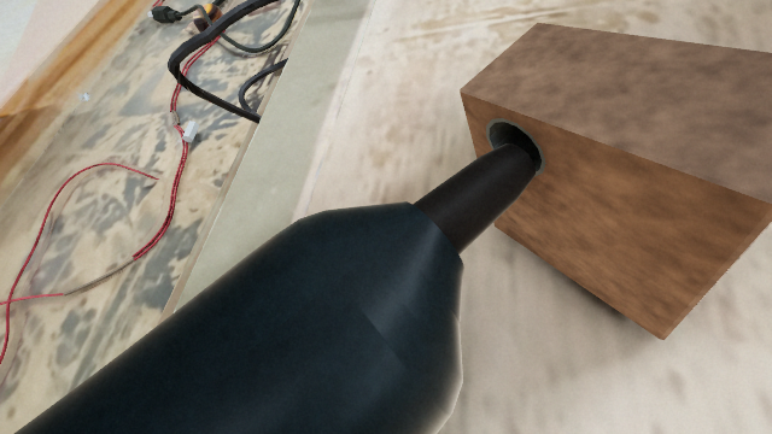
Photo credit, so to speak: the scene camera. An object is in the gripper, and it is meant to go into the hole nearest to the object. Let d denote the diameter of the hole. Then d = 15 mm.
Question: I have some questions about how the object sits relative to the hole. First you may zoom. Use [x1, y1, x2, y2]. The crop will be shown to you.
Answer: [380, 50, 640, 310]
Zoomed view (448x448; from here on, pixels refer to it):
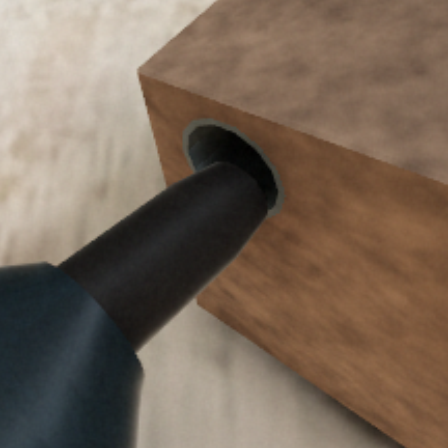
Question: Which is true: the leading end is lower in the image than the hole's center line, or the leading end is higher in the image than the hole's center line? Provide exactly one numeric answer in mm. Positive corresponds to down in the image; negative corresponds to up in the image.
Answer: 2.8
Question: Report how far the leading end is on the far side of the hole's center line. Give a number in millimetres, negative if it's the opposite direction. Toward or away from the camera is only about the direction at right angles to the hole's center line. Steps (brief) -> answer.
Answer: Leading end at [236, 193], hole at [230, 170]
Gap along the axis ≈ 2.1 mm
Pushed straight in, it lands at [247, 183]
Its miss has a component of 2.5 px toward the camera
Scale that way ≈ 4.02 px/mm
Offset = 2.5 / 4.02 = 0.6 mm
Answer: -0.6
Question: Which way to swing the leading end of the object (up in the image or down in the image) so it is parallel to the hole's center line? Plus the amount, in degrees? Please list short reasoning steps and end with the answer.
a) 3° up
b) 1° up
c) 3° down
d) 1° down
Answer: Leading end at [236, 193]
30 mm back along its center line: [63, 335]
If it were straight, that would be at [70, 346]
The difference has a component of 13.1 px up in the image
At about 8.08 px/mm, that's 13.1 / 8.08 = 1.6 mm
Its rear end leans asin(1.6 / 30) = 3° that way, so its leading end points down in the image
Answer: a
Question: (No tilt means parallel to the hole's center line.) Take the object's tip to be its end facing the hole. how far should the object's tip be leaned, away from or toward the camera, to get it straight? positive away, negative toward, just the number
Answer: -4°
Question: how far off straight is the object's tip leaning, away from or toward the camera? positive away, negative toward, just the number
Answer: +4°
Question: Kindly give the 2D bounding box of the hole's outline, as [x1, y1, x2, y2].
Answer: [187, 124, 278, 212]
